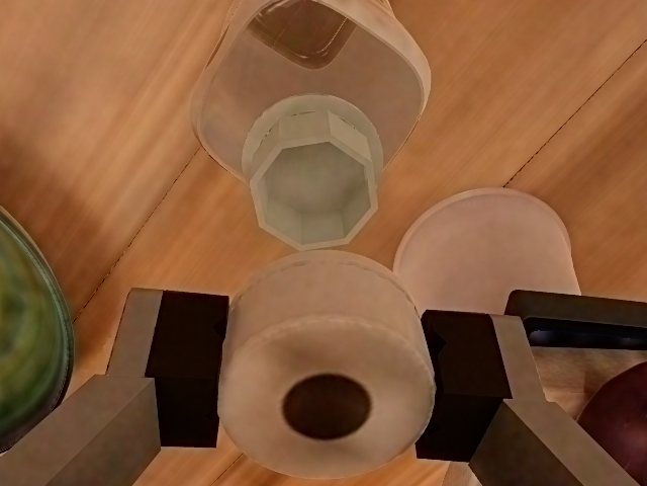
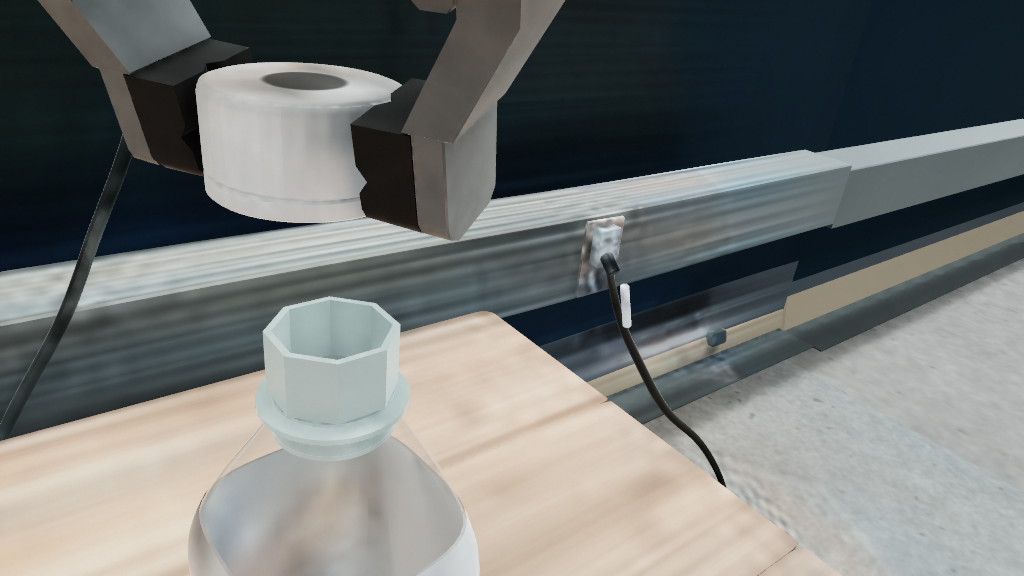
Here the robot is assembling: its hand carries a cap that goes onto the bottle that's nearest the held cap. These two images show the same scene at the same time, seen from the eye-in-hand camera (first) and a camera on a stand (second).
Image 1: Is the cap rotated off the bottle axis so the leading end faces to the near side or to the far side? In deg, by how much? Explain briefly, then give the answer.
Leading end at (322, 330)
10 mm back along its center line: (324, 372)
If it were straight, that would be at (324, 372)
The difference has a component of 0.2 px to the far side
At about 5.06 px/mm, that's 0.2 / 5.06 = 0.0 mm
Its tail end leans asin(0.0 / 10) = 0° that way
Final answer: 0 degrees
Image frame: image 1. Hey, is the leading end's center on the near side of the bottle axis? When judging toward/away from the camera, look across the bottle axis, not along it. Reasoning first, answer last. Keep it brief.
Image 1: leading end at (322, 330), bottle at (314, 195)
Image 2: leading end at (308, 187), bottle at (333, 327)
Let g be the gap along the axis, d the offset away from image 1's camera, and s the offset to the right in image 1
s ≈ 0.1 mm
In image 1 it looks 22.2 mm out along the axis: 0.44 g + 0.9 d = 22.2
In image 2 it looks 23.3 mm out along the axis: 0.86 g - 0.46 d - 0.22 s = 23.3
Solving: g = 32.0 mm, d = 9.0 mm
Final answer: No
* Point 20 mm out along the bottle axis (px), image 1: (317, 246)
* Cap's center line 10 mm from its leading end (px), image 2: (306, 127)
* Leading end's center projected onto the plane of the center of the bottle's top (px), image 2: (313, 350)
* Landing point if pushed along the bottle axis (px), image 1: (317, 234)
